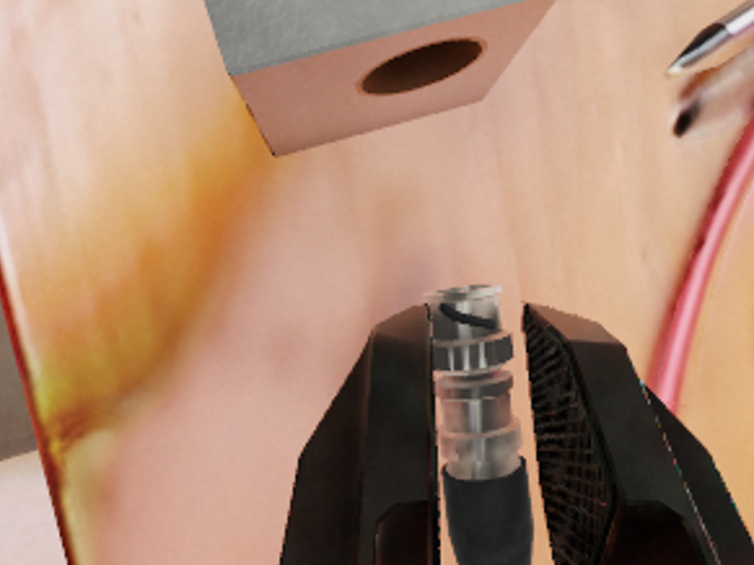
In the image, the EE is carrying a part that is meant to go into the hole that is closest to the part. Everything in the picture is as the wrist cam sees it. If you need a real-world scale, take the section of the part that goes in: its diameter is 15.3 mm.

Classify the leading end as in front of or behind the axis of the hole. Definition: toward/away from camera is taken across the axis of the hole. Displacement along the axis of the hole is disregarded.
in front
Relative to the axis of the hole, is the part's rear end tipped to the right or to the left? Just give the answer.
left
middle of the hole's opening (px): (421, 69)
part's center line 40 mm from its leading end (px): (488, 511)
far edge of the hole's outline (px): (425, 86)
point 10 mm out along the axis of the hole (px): (439, 132)
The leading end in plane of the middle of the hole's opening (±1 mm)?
no
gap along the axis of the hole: 35.1 mm
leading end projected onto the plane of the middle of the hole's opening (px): (400, 70)
